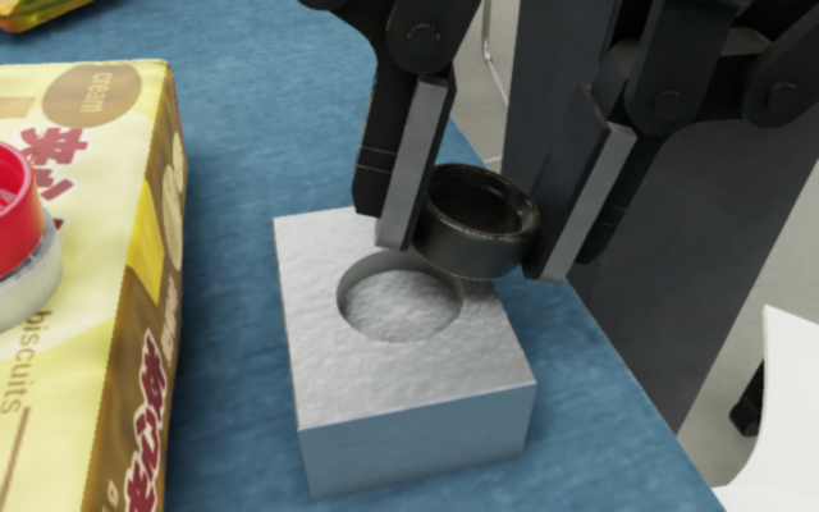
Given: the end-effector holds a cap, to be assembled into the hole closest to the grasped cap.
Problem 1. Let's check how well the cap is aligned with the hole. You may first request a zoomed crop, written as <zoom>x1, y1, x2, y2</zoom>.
<zoom>250, 120, 610, 480</zoom>
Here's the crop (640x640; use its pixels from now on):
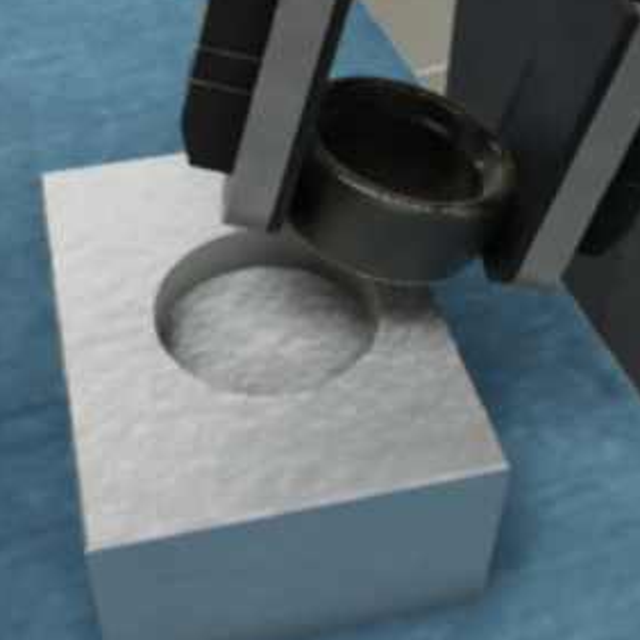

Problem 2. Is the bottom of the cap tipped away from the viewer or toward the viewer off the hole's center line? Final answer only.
Toward

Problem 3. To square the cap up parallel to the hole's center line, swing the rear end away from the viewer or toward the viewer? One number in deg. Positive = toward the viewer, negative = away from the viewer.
5.9
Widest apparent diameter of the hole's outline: 227 px
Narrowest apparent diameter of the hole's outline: 166 px

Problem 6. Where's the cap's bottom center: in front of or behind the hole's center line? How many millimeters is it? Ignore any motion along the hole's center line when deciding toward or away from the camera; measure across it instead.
Behind, 8 mm

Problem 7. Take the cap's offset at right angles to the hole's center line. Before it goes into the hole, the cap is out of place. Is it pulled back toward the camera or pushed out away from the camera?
Pushed out
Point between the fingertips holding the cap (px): [397, 173]
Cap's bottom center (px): [377, 216]
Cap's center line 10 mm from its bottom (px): [402, 152]
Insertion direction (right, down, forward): [0.00, 0.72, 0.69]

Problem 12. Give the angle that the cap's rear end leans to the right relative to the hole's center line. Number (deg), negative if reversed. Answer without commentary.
14.4

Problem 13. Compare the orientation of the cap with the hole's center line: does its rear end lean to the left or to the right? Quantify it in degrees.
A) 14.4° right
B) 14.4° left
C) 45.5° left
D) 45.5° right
A
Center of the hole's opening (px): [267, 306]
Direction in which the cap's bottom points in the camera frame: [-0.25, 0.76, 0.60]
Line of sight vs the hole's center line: 43.1°
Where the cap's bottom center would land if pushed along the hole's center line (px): [374, 264]
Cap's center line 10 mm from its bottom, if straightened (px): [381, 154]

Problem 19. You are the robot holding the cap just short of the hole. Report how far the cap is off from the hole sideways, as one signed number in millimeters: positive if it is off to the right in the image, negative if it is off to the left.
+13 mm

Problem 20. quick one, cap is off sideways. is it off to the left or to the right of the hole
to the right
